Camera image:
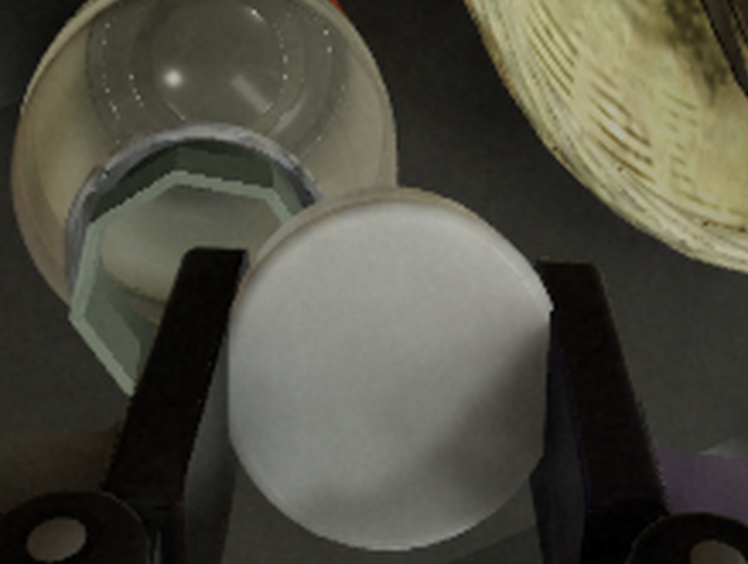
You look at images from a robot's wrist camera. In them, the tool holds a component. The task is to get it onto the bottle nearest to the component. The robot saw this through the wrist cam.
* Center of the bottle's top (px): [198, 293]
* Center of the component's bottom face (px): [385, 343]
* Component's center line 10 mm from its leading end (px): [391, 365]
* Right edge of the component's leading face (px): [540, 327]
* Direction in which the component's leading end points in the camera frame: [-0.07, 0.04, 1.00]
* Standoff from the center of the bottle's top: 0.007 m
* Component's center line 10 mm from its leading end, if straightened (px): [397, 387]
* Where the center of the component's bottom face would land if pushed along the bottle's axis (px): [378, 317]

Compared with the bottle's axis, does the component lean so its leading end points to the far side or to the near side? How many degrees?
Far side, 13°

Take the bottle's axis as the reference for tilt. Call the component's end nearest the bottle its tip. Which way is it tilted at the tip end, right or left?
right

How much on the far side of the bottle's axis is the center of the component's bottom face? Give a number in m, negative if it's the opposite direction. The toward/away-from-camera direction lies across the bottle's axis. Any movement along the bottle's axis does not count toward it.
0.005

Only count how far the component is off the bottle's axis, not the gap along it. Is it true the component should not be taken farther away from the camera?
Yes
